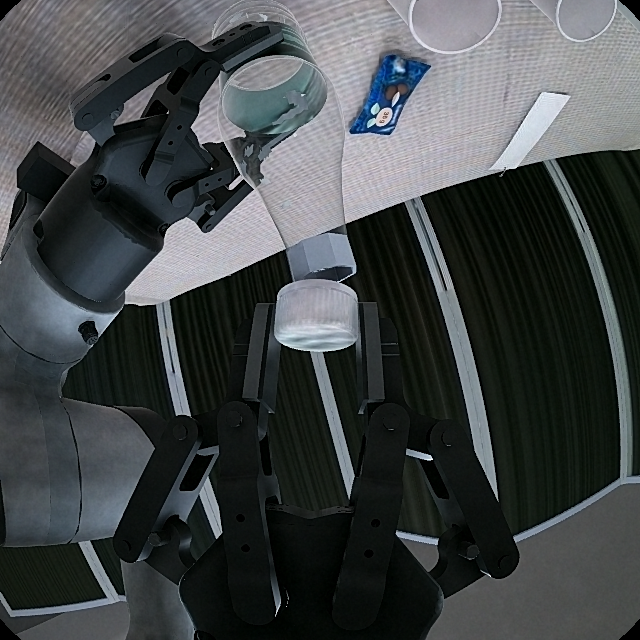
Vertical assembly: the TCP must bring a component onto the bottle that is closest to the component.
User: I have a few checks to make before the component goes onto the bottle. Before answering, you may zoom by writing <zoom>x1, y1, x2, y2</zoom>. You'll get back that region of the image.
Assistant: <zoom>210, 240, 360, 390</zoom>
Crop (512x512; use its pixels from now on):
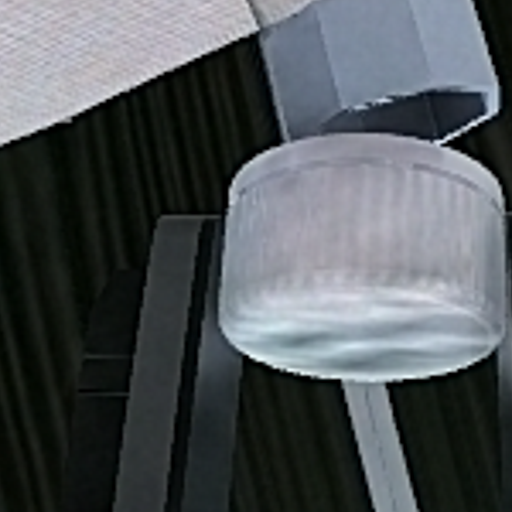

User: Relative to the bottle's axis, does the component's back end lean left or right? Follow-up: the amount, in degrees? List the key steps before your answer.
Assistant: Leading end at (366, 202)
10 mm back along its center line: (364, 282)
If it were straight, that would be at (388, 285)
The difference has a component of 21.4 px left
At about 8.93 px/mm, that's 21.4 / 8.93 = 2.4 mm
Its back end leans asin(2.4 / 10) = 14° that way, so its leading end points right
Final answer: 14° left

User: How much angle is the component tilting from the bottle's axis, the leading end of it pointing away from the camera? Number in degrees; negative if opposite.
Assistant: 16
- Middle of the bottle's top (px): (398, 127)
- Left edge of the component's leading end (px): (234, 208)
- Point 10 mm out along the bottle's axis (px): (420, 208)
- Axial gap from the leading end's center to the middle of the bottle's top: 7.8 mm
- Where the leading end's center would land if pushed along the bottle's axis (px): (349, 139)
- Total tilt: 21°
